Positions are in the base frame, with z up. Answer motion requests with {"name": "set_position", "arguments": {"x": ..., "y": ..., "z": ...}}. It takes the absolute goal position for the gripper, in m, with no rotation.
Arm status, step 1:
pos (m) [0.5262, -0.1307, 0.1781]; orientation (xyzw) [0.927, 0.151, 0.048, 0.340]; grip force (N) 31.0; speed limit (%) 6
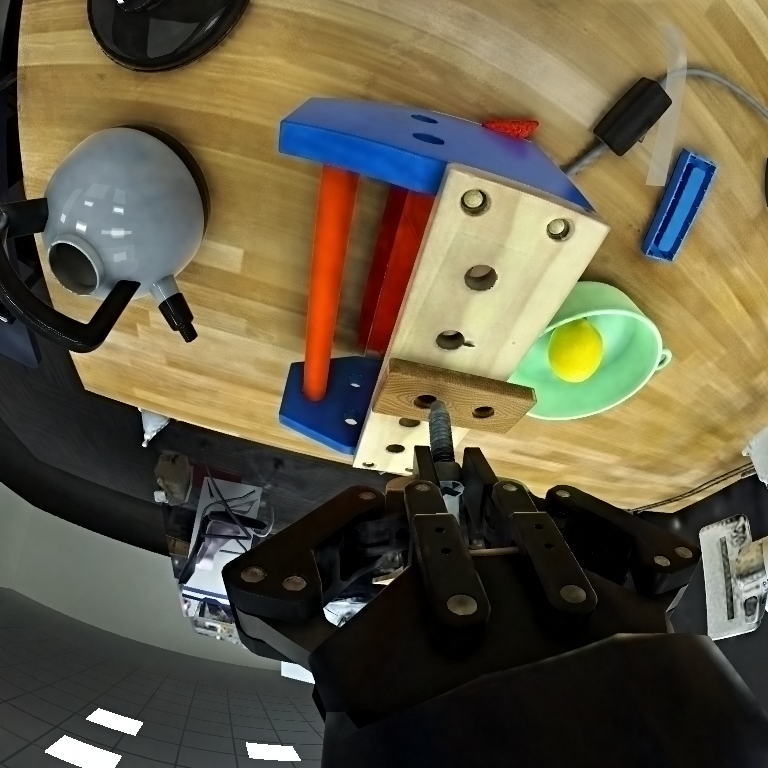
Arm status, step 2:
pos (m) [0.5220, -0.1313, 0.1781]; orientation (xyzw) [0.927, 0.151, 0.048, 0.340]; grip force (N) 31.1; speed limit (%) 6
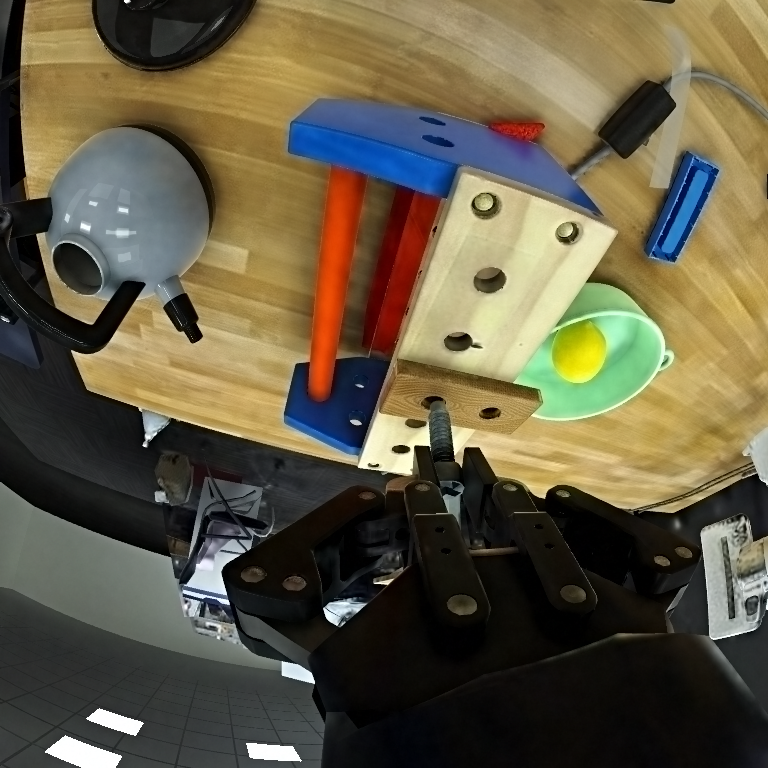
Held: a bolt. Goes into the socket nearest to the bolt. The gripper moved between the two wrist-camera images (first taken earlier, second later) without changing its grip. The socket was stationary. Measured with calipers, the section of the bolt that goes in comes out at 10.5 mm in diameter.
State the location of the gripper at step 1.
[0.5262, -0.1307, 0.1781]
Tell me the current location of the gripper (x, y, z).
[0.5220, -0.1313, 0.1781]
